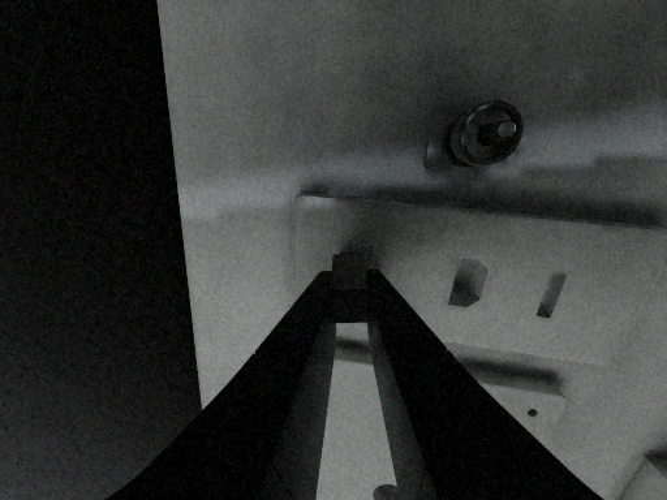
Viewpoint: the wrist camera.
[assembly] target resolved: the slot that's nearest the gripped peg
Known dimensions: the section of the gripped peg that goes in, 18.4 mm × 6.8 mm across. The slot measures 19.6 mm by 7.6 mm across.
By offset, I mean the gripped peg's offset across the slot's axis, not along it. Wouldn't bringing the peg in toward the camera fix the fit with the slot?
Yes

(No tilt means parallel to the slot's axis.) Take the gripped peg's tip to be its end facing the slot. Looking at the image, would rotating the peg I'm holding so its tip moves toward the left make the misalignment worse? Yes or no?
Yes

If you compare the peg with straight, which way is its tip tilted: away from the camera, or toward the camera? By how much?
Away from the camera, 6 degrees

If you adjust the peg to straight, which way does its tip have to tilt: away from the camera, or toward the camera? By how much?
Toward the camera, 6 degrees

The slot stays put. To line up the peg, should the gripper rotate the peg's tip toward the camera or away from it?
Rotate the tip 6° toward the camera.

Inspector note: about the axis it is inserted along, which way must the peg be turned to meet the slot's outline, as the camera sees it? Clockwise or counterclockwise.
clockwise

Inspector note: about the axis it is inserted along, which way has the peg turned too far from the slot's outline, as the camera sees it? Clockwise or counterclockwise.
counterclockwise

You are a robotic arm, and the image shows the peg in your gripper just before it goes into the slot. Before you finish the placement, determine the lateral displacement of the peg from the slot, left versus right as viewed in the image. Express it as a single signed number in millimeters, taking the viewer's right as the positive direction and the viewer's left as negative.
-3 mm

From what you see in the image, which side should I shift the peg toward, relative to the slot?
The right

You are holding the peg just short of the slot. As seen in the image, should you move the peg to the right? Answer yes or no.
Yes
